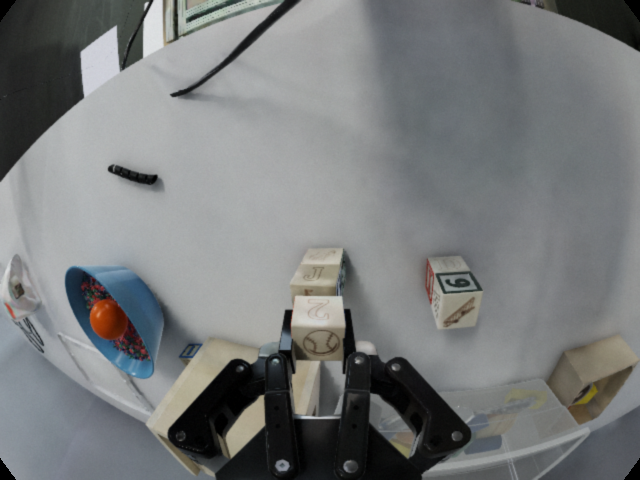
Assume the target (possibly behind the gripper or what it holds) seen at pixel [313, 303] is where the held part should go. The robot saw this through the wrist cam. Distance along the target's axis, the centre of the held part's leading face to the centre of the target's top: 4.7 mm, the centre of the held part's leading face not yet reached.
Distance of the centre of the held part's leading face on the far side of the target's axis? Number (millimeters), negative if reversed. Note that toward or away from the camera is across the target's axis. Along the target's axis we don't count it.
3.3
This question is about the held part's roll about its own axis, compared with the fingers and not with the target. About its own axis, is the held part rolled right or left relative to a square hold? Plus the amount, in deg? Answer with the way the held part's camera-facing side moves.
Right, 2 degrees
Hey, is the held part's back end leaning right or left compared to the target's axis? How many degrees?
Right, 10 degrees
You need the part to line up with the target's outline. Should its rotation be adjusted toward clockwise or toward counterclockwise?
It should be adjusted toward counterclockwise.
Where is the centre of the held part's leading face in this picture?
[318, 313]
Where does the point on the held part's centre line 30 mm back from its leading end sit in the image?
[318, 344]
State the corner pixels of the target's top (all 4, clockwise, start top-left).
[288, 283], [336, 285], [337, 321], [294, 319]
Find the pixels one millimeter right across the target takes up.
1.5
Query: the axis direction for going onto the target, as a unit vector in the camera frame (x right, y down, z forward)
[0.17, -0.37, 0.91]
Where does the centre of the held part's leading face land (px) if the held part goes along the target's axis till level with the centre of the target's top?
[319, 309]
